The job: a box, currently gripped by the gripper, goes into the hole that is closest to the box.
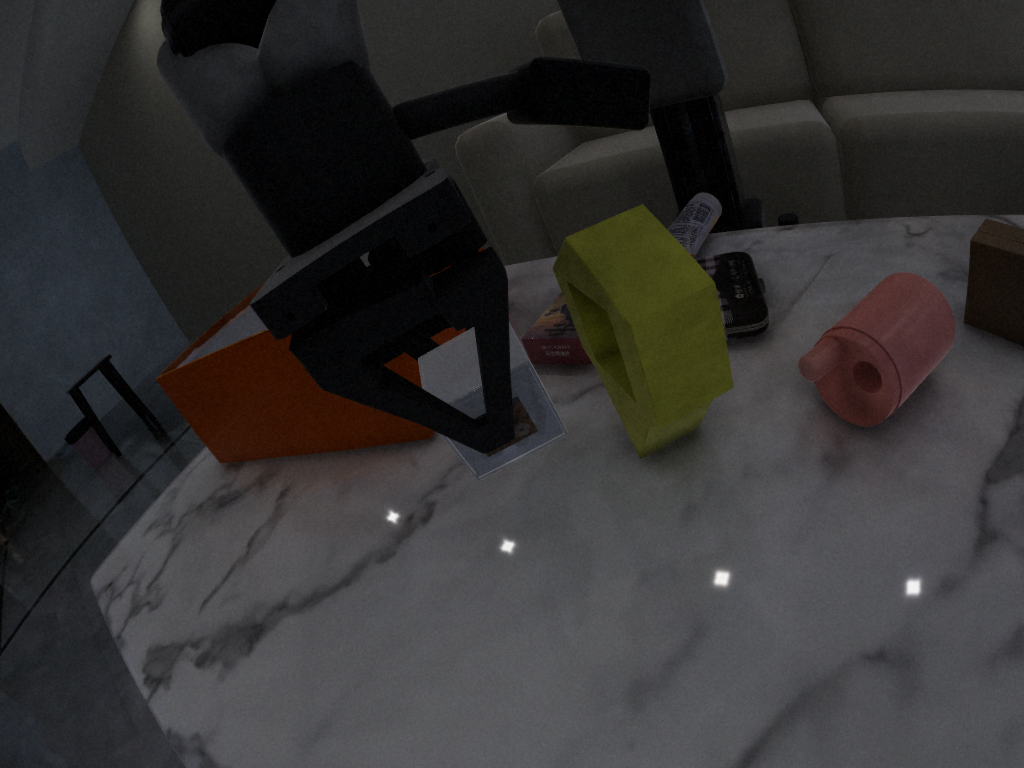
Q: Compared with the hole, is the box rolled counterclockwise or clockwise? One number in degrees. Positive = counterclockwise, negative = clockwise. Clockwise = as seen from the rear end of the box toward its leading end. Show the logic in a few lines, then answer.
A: Across its leading end, its midline runs from (514, 333) to (553, 405)
Matched to the hole, that would run from (513, 330) to (555, 408)
So it's rolled about 6° clockwise
Final answer: -6

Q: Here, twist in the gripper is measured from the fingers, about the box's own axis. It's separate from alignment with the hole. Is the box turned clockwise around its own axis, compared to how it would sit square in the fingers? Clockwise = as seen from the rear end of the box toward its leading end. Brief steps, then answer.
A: Across its leading end, its midline runs from (514, 333) to (553, 405)
Square in the fingers, that would run from (514, 331) to (554, 407)
So it's rolled about 4° clockwise
Final answer: Yes

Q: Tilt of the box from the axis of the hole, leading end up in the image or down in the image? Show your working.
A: Leading end at (535, 371)
30 mm back along its center line: (473, 404)
If it were straight, that would be at (472, 402)
The difference has a component of 2.0 px down in the image
At about 2.36 px/mm, that's 2.0 / 2.36 = 0.8 mm
Its rear end leans asin(0.8 / 30) = 2° that way, so its leading end points up in the image
Final answer: Up

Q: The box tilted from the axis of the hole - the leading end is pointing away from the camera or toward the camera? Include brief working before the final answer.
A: If it were straight, the box would be seen about 86° from end-on
It's seen about 90° from end-on
Its rear end leans 90 - 86 = 4° away from the camera, so its leading end points toward the camera
Final answer: Toward

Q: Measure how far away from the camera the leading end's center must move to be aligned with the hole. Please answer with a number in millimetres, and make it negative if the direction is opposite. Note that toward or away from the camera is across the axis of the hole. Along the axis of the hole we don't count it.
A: 0.2

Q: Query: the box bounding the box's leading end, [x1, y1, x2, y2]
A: [502, 310, 569, 435]

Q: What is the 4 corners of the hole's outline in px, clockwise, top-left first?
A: (566, 280), (607, 311), (636, 403), (595, 359)

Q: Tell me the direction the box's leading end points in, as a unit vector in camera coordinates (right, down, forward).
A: [0.88, -0.47, -0.06]

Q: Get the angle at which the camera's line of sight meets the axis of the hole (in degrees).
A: 77 deg

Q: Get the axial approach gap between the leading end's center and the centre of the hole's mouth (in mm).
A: 31.4 mm

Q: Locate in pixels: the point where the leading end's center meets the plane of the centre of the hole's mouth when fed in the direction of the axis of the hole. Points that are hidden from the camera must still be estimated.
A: (600, 339)

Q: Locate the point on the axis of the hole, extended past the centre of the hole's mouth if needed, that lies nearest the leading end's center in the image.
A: (535, 371)
